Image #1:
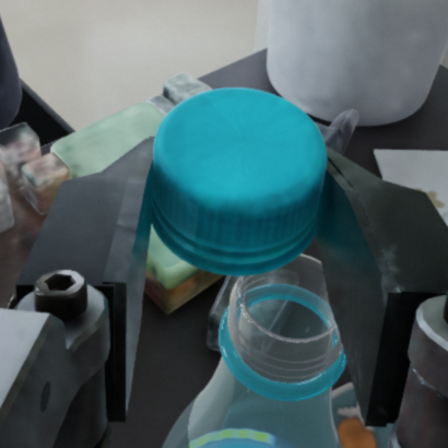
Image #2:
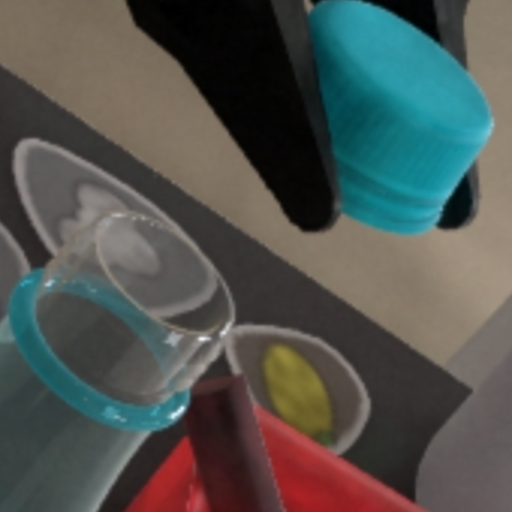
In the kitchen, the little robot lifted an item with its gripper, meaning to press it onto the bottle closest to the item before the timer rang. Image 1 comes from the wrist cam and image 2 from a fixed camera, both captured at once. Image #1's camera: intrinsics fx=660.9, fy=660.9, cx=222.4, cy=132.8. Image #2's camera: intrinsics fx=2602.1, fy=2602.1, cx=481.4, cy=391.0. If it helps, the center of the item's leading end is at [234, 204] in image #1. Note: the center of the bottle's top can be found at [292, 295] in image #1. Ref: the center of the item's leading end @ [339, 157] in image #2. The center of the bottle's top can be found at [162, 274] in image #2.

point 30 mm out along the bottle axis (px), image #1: [314, 195]
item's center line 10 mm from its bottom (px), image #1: [238, 168]
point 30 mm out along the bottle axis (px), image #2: [288, 125]
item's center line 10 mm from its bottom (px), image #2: [378, 103]
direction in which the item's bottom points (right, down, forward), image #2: [-0.56, 0.71, 0.42]
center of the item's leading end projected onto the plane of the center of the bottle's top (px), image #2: [234, 279]
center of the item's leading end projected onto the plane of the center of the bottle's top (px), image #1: [224, 288]
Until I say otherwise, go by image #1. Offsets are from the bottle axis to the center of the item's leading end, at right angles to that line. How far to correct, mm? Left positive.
-14.4 mm
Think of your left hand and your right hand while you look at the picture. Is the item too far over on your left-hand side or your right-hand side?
It's too far over on the left-hand side.
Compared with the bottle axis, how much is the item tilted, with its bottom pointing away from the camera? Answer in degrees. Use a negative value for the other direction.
5
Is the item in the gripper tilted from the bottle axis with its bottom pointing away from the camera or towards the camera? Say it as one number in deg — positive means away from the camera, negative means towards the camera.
5
